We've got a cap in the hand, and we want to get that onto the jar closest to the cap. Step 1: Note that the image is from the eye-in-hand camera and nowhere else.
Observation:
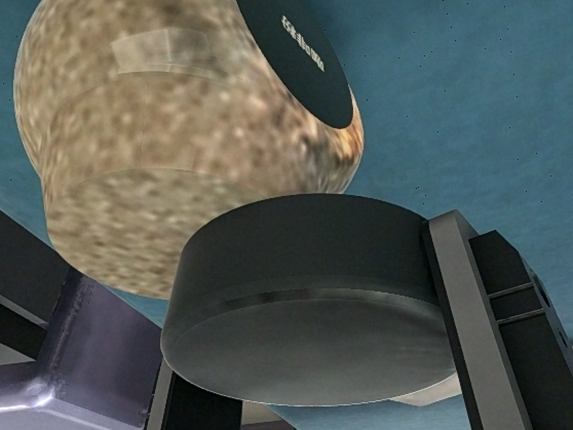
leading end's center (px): (316, 278)
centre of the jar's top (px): (179, 248)
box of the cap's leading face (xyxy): [179, 192, 455, 332]
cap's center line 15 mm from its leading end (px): (318, 342)
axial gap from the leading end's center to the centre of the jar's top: 2.2 mm
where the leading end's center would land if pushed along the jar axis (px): (316, 270)
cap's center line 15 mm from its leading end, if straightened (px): (320, 343)
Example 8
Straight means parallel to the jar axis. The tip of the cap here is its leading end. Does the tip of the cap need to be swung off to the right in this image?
No.
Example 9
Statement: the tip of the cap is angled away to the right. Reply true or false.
true
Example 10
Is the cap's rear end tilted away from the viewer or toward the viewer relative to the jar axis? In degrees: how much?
toward, 1 degree
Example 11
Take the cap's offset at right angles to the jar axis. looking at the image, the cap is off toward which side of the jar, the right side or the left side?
the right side
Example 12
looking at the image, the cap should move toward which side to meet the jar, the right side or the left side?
the left side
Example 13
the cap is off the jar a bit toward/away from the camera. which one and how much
away, 8.1 mm
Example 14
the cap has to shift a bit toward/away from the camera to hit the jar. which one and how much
toward, 8.1 mm
